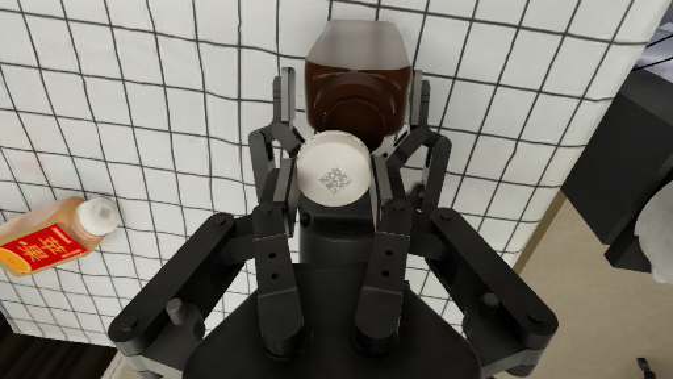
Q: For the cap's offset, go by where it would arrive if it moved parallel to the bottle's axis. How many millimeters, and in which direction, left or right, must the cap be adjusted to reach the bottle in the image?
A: 8.4 mm, right
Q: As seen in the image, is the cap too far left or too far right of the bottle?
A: Too far left
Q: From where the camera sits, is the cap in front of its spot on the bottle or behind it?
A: behind
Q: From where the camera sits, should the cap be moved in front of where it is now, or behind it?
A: in front
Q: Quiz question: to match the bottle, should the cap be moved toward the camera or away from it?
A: Toward it
